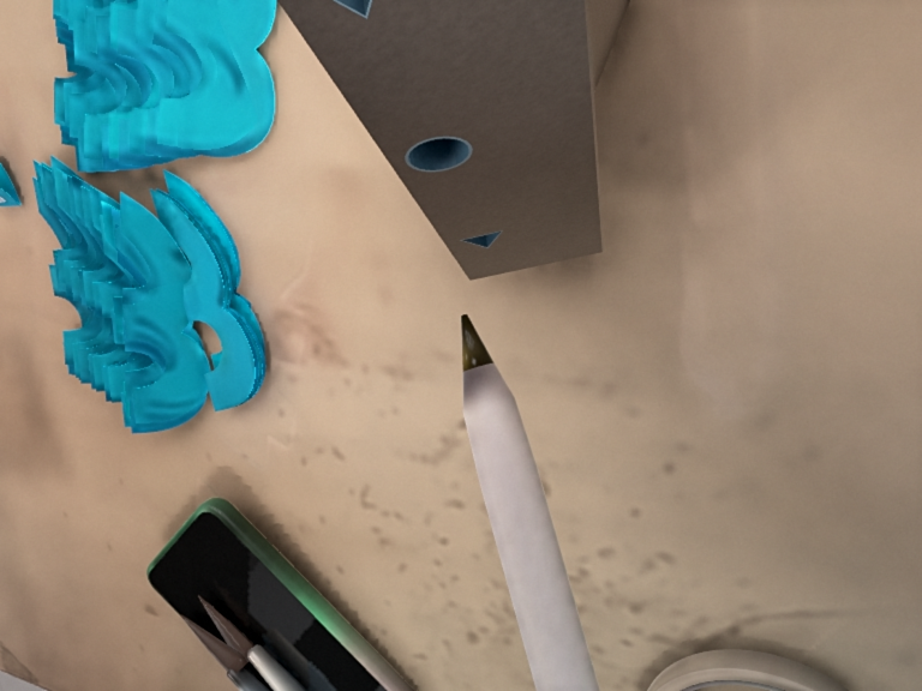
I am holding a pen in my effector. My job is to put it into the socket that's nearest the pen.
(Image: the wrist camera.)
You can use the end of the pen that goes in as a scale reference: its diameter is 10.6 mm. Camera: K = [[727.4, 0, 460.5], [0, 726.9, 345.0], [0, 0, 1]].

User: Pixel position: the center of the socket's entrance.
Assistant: (438,154)
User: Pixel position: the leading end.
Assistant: (464,314)
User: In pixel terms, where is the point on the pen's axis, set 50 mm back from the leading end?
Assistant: (540,588)
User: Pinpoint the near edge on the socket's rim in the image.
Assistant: (436,139)
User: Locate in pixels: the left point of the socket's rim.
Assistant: (407,159)
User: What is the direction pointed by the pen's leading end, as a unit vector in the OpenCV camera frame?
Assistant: [-0.27, -0.96, 0.08]
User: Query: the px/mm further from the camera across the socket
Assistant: 2.6
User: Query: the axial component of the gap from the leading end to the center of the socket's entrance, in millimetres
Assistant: 31 mm
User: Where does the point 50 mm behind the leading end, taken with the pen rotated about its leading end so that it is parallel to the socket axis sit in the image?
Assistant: (510,604)
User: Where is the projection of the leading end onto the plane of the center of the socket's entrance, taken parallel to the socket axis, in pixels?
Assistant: (439,159)
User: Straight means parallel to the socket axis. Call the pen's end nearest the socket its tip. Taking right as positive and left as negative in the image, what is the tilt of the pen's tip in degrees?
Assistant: -6°
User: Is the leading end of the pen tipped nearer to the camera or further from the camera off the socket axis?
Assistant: Nearer
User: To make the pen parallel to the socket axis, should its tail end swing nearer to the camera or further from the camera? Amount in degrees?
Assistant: Nearer, 9°
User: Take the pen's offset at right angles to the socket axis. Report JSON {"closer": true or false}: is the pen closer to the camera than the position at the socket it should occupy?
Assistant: {"closer": false}
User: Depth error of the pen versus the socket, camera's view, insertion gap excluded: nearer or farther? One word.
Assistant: farther
